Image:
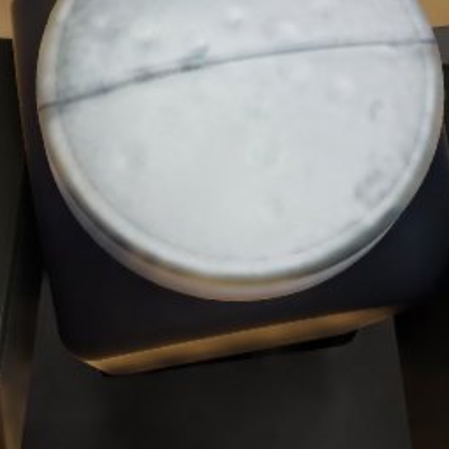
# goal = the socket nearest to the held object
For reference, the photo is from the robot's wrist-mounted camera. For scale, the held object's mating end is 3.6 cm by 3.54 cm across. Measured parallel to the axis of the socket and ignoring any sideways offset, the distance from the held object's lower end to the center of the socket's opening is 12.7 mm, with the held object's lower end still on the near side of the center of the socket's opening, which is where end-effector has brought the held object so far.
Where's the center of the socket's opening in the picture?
(207, 229)
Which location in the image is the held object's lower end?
(206, 224)
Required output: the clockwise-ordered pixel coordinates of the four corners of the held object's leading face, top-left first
(58, 122), (305, 80), (362, 330), (99, 379)
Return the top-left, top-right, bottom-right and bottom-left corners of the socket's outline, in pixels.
(62, 122), (314, 89), (361, 343), (91, 380)
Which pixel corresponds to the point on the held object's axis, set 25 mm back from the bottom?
(220, 187)
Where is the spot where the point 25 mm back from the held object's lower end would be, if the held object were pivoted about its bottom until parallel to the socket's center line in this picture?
(215, 183)
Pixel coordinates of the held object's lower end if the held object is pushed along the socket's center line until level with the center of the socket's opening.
(203, 239)
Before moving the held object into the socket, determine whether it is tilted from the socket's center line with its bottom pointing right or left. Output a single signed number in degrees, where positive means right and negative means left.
-1
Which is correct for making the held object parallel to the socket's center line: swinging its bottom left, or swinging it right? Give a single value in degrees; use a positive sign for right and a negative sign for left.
1
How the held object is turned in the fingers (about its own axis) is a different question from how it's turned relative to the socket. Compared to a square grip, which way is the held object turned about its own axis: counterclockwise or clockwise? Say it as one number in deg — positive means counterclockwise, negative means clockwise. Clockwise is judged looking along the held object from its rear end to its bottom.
13
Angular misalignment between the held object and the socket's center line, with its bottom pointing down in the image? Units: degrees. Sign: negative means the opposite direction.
-1
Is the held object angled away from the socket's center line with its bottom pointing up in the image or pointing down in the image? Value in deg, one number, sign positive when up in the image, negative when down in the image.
1
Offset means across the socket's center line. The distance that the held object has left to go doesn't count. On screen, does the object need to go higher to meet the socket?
Yes
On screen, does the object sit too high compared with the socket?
No
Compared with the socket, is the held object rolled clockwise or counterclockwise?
Counterclockwise
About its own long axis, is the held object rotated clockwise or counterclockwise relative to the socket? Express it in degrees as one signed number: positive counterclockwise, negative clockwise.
3
